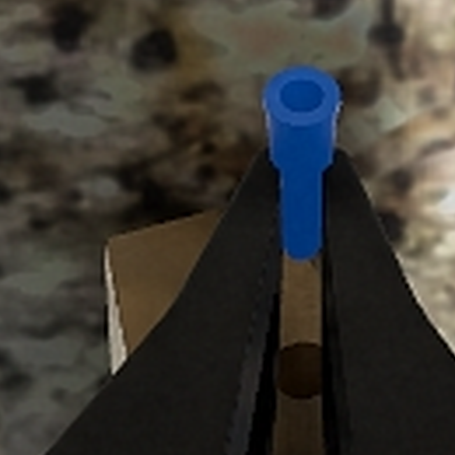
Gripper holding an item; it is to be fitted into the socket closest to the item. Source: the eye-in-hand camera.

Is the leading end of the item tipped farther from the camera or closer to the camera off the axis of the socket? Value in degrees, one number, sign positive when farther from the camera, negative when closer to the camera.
14
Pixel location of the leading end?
[301, 246]
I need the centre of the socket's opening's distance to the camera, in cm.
13.0 cm
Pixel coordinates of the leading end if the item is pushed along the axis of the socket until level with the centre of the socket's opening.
[301, 350]
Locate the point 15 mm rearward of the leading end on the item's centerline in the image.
[301, 170]
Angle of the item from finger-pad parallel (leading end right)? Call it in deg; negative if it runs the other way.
0
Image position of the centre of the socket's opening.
[302, 369]
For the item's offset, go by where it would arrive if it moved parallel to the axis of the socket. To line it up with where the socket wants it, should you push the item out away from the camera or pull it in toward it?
Pull in
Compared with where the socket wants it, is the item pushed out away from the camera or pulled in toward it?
Pushed out
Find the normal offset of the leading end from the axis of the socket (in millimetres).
3.0
